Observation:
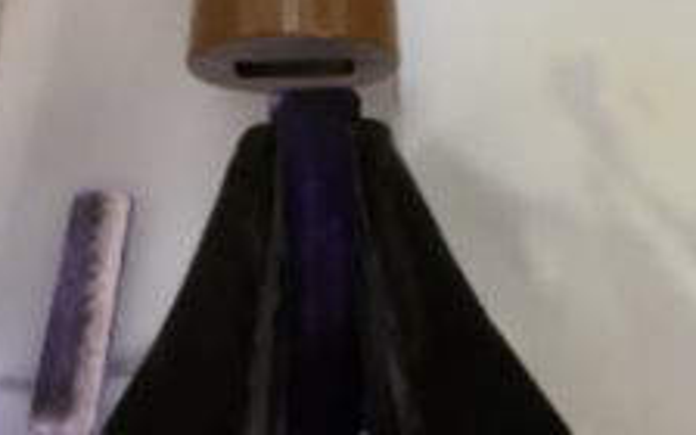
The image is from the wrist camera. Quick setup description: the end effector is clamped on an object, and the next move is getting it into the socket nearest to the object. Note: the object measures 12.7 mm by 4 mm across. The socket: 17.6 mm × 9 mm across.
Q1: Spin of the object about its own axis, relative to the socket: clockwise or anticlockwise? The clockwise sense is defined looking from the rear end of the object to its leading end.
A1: clockwise

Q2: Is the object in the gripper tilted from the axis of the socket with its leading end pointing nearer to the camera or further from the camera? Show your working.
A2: If it were straight, the object would be seen about 77° from end-on
It's seen about 92° from end-on
Its rear end leans 92 - 77 = 15° further from the camera, so its leading end points nearer to the camera
Answer: nearer

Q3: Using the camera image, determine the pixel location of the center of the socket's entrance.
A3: (294, 69)

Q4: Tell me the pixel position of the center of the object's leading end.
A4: (314, 87)

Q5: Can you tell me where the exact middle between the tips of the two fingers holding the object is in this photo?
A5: (316, 154)

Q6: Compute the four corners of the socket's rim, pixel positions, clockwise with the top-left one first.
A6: (231, 61), (355, 59), (352, 75), (237, 78)

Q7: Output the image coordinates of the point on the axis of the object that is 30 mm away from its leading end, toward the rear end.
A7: (322, 345)

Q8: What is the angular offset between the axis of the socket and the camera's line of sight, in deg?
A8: 75°

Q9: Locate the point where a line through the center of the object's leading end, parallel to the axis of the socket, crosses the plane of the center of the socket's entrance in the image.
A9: (313, 61)
